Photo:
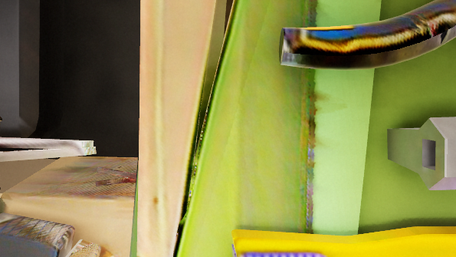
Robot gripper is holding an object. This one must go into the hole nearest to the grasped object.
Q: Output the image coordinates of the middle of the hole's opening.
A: (428, 154)
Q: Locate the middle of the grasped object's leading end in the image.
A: (90, 147)
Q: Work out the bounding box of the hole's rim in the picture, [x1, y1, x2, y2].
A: [422, 138, 435, 170]
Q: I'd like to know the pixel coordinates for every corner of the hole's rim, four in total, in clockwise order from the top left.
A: (422, 138), (435, 141), (435, 170), (422, 166)
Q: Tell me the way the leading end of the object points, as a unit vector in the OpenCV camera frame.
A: [0.95, -0.04, -0.31]
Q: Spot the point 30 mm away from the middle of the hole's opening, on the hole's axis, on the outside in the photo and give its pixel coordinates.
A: (329, 156)
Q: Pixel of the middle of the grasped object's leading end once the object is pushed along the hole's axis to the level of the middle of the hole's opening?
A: (438, 139)
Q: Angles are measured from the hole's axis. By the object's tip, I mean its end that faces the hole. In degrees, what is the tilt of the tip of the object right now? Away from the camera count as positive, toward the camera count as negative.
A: -20.4°
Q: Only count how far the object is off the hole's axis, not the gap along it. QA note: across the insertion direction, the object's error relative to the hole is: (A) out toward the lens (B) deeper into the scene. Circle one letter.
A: A
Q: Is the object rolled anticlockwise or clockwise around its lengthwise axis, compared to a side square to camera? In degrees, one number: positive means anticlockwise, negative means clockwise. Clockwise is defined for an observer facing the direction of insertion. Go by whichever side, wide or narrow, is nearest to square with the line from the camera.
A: -2.6
